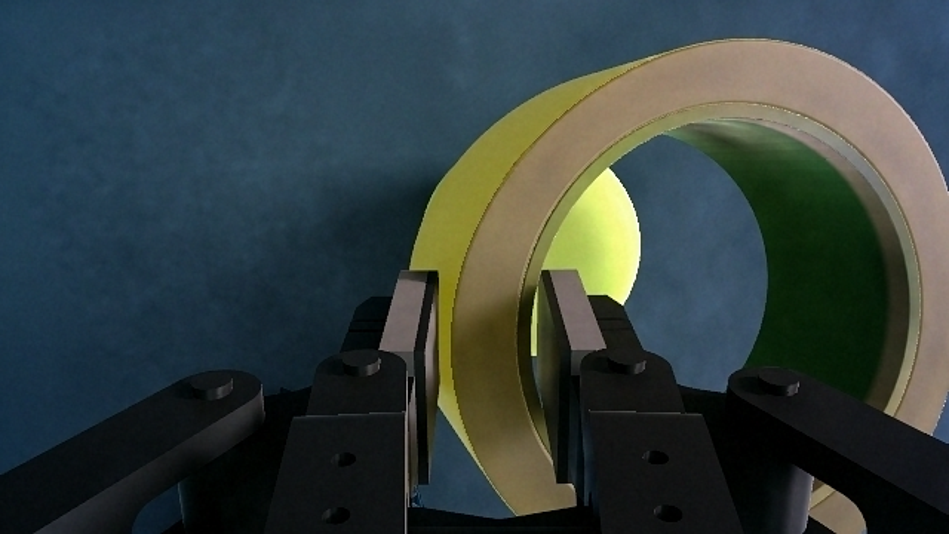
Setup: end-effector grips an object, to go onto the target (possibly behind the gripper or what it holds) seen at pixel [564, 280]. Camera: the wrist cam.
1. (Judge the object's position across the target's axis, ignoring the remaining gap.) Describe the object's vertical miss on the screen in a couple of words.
Too far up

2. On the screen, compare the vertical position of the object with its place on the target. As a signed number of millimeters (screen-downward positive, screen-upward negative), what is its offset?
-5.1 mm

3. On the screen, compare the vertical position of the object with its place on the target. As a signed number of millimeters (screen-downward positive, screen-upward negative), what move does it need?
+5.1 mm

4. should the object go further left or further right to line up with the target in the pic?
further left

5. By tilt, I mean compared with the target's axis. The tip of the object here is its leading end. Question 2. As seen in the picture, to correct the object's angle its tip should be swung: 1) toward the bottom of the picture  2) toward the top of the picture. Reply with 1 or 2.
2
